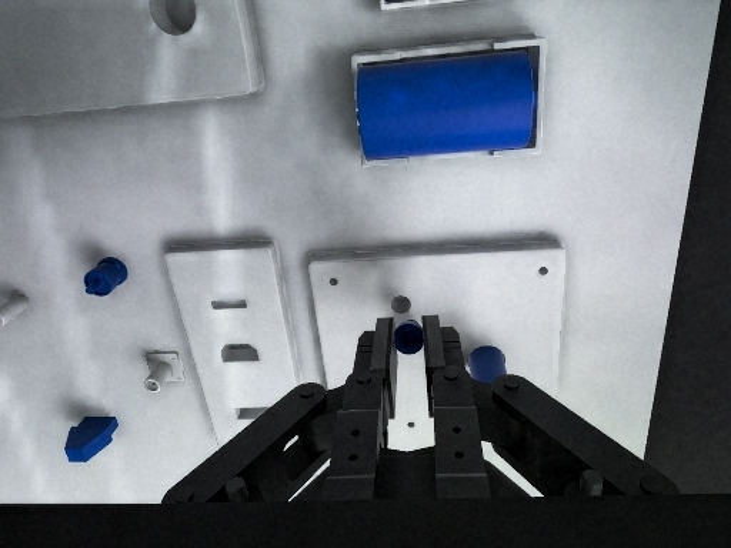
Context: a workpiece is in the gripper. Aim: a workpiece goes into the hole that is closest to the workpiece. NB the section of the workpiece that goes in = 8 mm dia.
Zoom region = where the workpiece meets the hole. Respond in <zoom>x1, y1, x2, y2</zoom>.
<zoom>350, 250, 500, 400</zoom>
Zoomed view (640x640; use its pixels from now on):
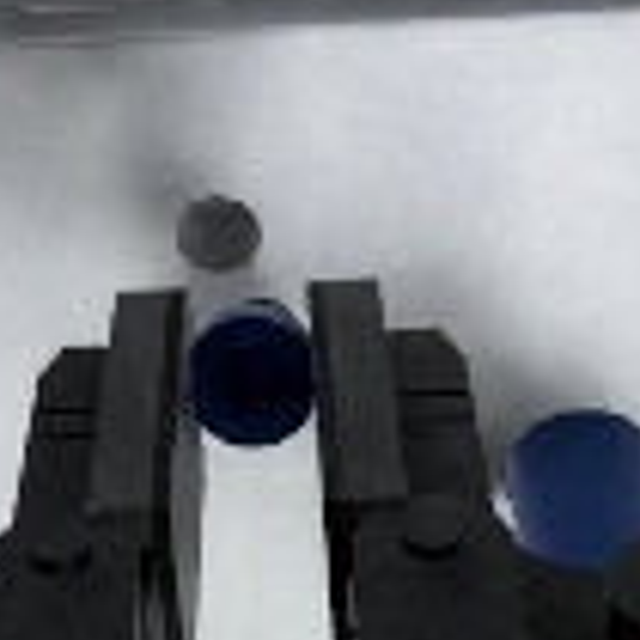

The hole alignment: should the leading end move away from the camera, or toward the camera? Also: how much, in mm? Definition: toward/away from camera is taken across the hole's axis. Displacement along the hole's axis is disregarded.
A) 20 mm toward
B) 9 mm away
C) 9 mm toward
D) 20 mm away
C

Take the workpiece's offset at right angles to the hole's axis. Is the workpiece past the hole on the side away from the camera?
Yes

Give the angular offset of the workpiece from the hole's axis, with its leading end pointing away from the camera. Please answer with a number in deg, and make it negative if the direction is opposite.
+23

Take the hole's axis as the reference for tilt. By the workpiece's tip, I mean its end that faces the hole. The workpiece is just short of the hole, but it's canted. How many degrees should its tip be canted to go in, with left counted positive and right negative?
+2°

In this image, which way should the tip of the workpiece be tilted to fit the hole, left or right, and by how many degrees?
Left, 2 degrees

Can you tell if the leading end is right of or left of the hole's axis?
right

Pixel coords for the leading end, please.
(261, 336)

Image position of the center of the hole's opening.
(217, 235)

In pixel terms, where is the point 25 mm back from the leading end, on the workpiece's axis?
(252, 376)

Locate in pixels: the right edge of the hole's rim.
(259, 237)

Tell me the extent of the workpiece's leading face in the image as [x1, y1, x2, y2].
[223, 297, 300, 374]

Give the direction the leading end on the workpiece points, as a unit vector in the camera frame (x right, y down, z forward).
[0.12, -0.05, 0.99]

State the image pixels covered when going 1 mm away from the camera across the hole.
8.3

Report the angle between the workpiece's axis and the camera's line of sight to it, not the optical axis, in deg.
9 deg

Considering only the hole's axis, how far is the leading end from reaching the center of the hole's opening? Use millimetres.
6 mm

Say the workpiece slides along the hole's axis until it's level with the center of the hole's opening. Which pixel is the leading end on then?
(262, 307)

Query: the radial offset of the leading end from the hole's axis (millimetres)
10 mm

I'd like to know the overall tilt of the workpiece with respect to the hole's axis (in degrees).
23 deg
